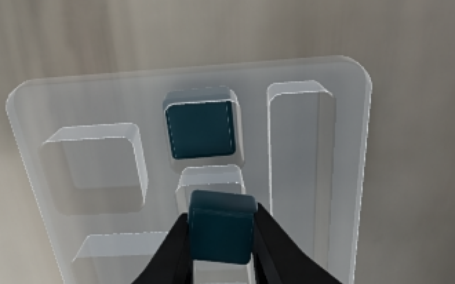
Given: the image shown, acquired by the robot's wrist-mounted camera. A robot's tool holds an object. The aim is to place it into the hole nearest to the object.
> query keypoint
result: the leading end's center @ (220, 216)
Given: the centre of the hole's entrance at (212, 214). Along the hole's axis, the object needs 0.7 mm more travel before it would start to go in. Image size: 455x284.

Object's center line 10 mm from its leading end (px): (220, 238)
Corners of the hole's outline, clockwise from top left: (173, 186), (245, 182), (248, 240), (182, 243)
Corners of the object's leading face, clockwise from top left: (191, 186), (256, 192), (247, 244), (186, 238)
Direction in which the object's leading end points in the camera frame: [0.03, -0.34, 0.94]
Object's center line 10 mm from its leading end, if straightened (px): (220, 239)

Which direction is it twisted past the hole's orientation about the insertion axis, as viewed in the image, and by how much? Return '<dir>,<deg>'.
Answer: clockwise,11

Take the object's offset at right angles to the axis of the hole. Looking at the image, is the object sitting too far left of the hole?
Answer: No

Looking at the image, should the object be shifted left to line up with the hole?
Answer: Yes

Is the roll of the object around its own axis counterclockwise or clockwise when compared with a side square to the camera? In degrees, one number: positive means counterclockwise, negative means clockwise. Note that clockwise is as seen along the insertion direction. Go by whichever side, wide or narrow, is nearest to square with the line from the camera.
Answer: -7
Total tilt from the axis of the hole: 2°
